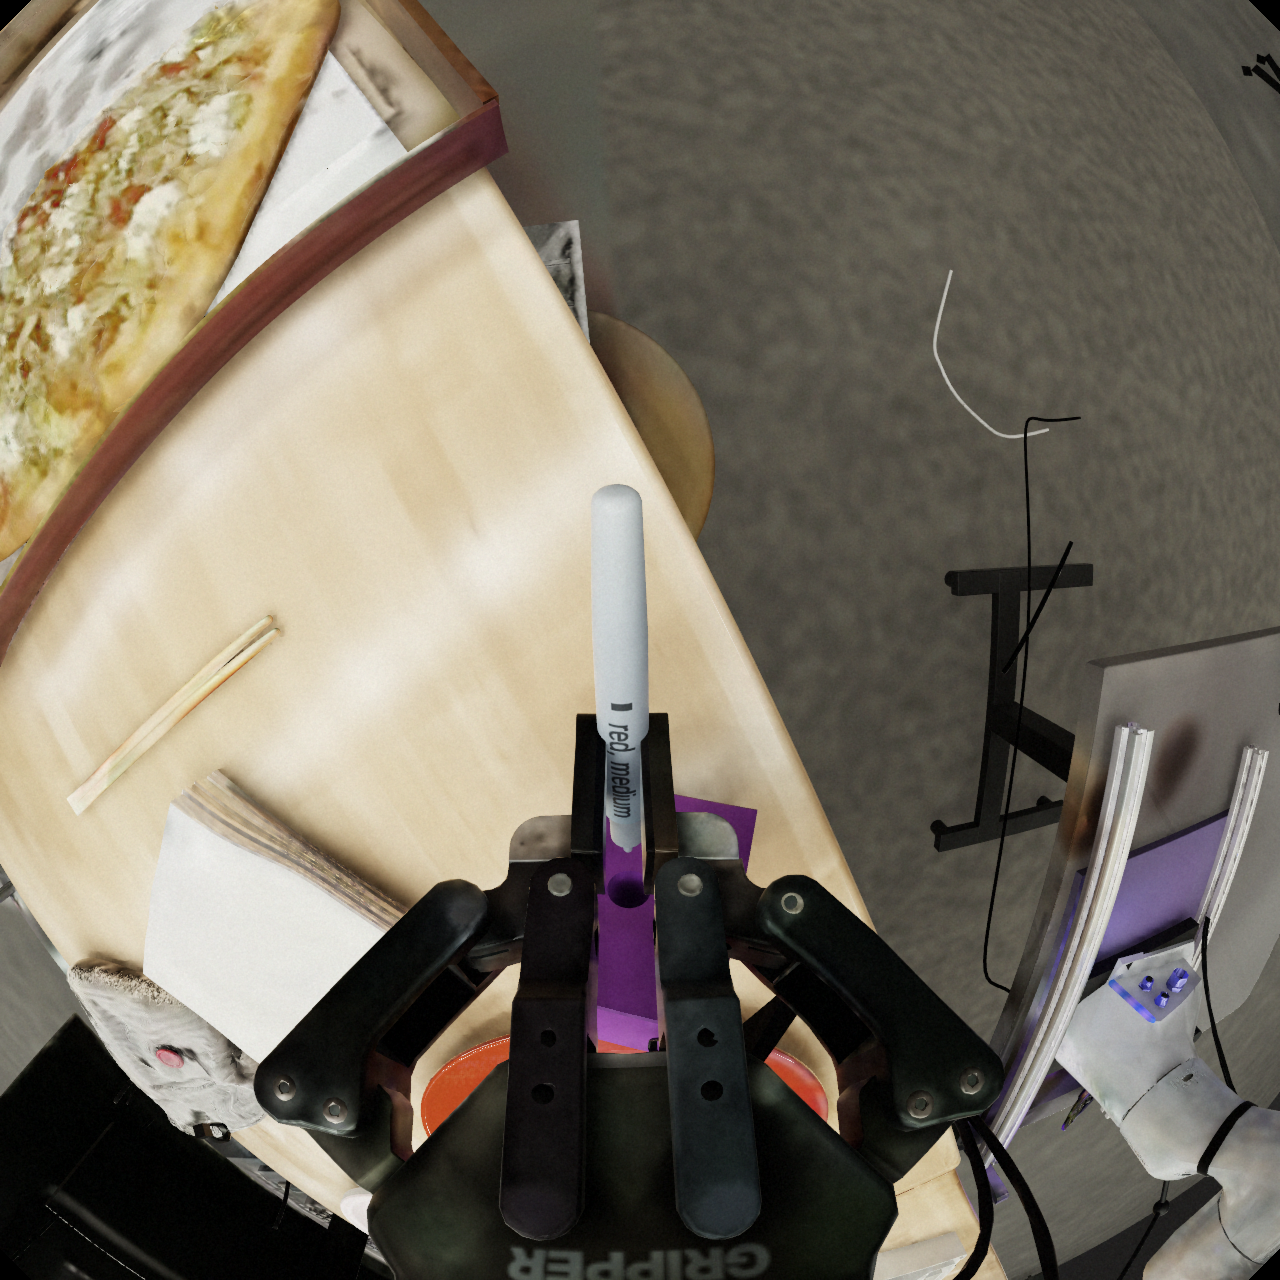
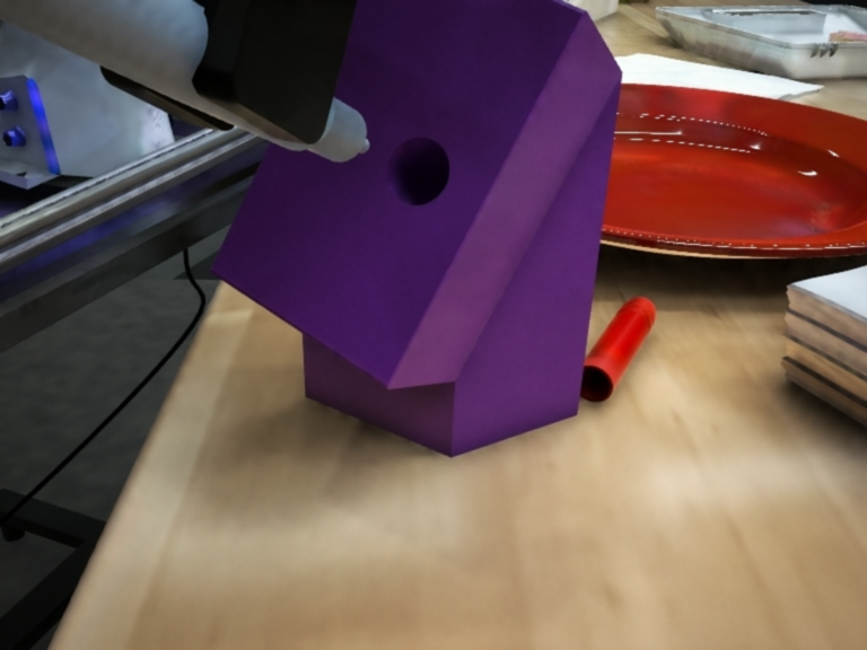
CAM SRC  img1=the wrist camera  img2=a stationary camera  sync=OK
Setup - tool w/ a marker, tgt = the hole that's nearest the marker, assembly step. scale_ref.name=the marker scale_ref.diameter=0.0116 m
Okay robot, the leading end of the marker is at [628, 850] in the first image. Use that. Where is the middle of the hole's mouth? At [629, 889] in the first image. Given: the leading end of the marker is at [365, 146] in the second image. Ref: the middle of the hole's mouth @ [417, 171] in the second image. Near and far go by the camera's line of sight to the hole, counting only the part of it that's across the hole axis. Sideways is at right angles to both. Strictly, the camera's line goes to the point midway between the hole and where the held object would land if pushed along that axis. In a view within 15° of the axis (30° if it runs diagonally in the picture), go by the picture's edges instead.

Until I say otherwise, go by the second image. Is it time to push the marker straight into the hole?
Yes. It's lined up and straight, so push it straight in.

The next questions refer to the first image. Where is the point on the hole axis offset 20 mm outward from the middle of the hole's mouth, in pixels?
[628, 857]

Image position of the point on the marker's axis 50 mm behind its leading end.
[624, 735]

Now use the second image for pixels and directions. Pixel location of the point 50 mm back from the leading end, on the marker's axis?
[185, 52]

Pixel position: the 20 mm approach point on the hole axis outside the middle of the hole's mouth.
[374, 150]

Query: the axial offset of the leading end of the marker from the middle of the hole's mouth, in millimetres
23.7 mm

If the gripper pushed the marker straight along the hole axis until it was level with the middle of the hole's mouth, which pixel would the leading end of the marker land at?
[418, 171]

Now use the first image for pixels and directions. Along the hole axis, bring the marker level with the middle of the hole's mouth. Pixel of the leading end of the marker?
[628, 888]

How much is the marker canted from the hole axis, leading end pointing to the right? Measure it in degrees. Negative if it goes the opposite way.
1

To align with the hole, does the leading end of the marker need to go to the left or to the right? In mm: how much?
Right, 0.1 mm
